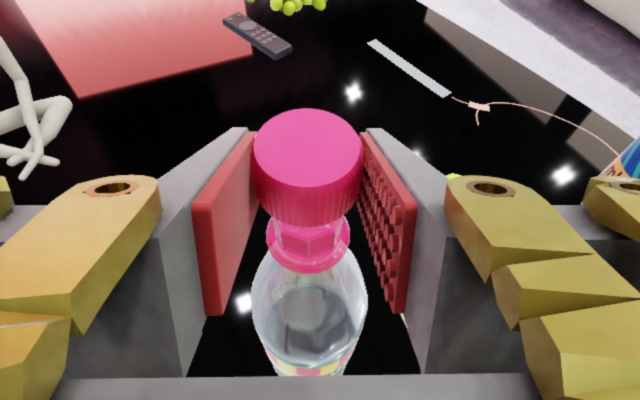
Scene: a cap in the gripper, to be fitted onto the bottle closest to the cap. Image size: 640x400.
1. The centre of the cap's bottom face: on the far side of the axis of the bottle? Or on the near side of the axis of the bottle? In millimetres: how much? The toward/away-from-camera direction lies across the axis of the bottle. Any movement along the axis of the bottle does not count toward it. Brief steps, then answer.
Leading end at (307, 182), bottle at (307, 209)
Gap along the axis ≈ 19.9 mm
Pushed straight on, it lands at (307, 218)
Its miss has a component of 9.1 px to the near side
Scale that way ≈ 2.48 px/mm
Offset = 9.1 / 2.48 = 3.7 mm
So: near side, 3.7 mm
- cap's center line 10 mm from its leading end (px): (307, 159)
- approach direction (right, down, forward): [-0.02, 0.57, 0.82]
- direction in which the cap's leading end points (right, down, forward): [-0.03, 0.57, 0.82]
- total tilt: 1°
